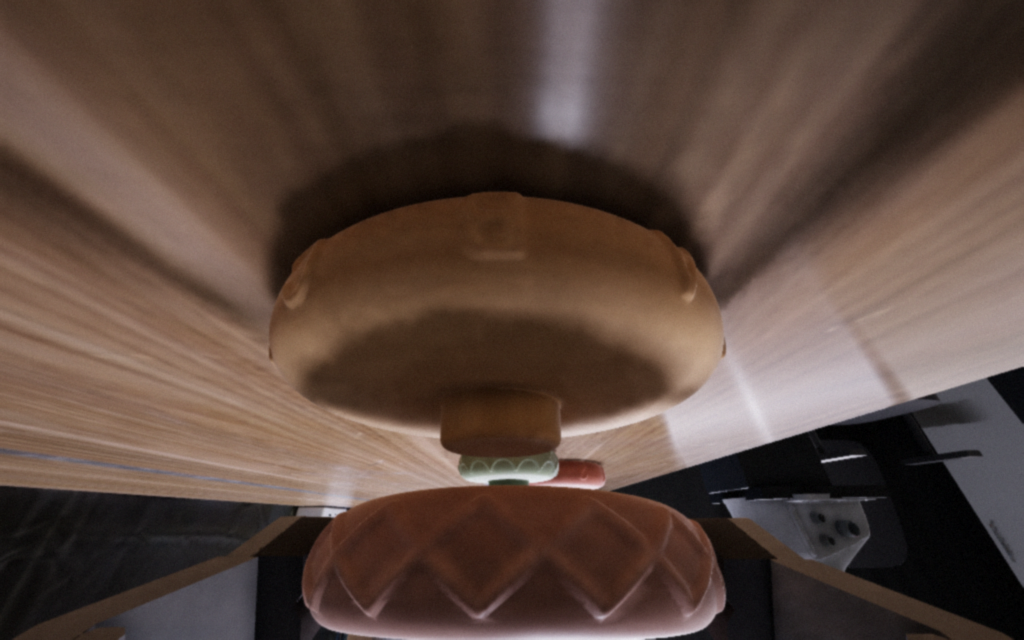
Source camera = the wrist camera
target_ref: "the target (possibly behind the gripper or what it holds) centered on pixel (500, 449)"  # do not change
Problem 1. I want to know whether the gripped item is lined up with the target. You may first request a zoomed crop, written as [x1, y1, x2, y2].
[180, 70, 750, 640]
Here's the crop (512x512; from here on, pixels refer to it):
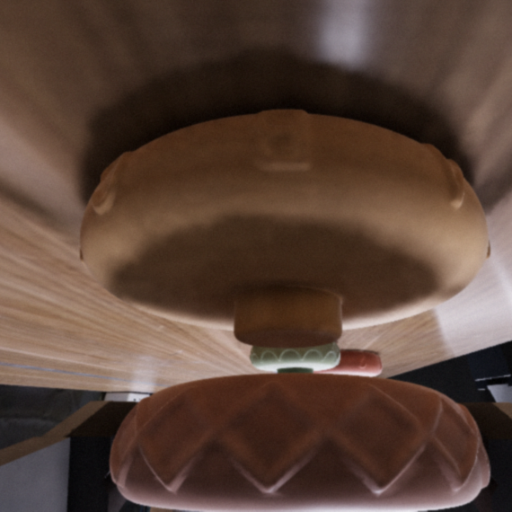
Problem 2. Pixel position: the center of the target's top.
(288, 340)
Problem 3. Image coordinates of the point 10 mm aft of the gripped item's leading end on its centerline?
(298, 457)
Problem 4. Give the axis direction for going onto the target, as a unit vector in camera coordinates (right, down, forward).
[-0.01, -0.86, 0.52]
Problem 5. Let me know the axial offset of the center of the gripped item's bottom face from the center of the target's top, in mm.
13.4
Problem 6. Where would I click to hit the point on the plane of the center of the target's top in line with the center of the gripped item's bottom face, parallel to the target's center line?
(298, 348)
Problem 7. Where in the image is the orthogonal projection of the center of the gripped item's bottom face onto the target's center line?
(287, 406)
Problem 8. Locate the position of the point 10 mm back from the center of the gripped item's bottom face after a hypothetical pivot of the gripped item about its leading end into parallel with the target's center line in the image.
(299, 457)
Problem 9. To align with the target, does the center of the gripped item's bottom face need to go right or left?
Left
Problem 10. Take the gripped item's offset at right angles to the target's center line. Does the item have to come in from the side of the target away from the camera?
Yes
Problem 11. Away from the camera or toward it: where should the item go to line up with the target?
Toward it
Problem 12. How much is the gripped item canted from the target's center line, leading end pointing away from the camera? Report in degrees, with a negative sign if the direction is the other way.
9
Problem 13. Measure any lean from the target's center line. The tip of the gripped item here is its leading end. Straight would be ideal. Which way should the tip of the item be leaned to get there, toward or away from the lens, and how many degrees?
Toward the lens, 9°
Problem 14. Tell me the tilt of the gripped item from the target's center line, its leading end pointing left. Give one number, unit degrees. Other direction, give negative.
-1
